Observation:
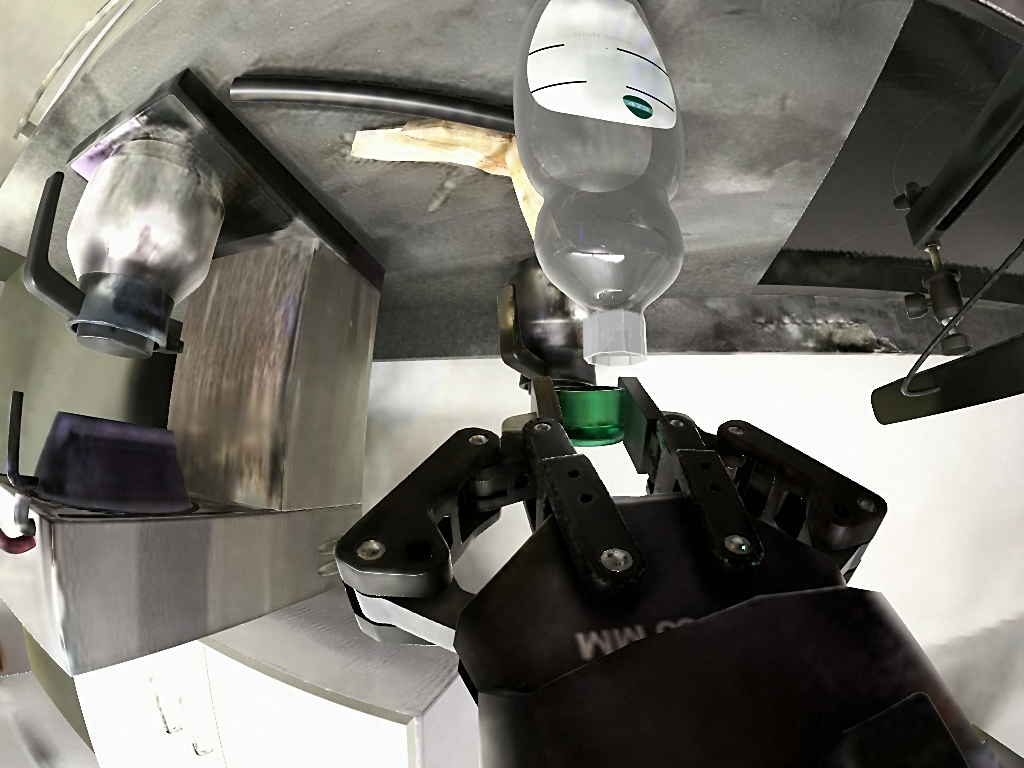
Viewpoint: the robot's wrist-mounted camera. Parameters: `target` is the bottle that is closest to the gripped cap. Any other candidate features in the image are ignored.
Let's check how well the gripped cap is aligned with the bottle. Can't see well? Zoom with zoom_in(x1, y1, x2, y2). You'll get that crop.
zoom_in(490, 300, 680, 490)
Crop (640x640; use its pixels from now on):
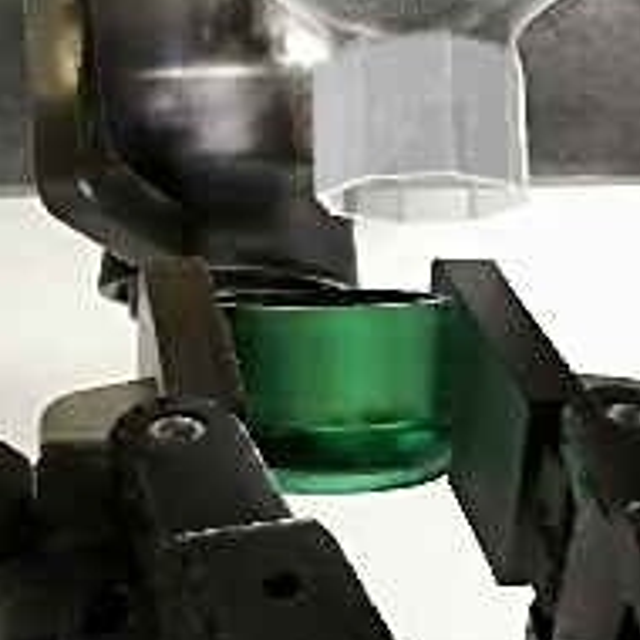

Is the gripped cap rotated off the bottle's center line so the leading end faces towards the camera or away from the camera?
towards

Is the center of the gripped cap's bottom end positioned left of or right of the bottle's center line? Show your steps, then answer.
Leading end at [323, 296], bottle at [423, 200]
Gap along the axis ≈ 11.2 mm
Pushed straight on, it lands at [323, 200]
Its miss has a component of 100.0 px left
Scale that way ≈ 8.7 px/mm
Offset = 100.0 / 8.7 = 11.5 mm
Final answer: left

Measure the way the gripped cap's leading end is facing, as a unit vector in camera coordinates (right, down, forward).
[-0.02, -1.00, -0.05]

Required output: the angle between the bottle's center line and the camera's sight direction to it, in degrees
76 degrees
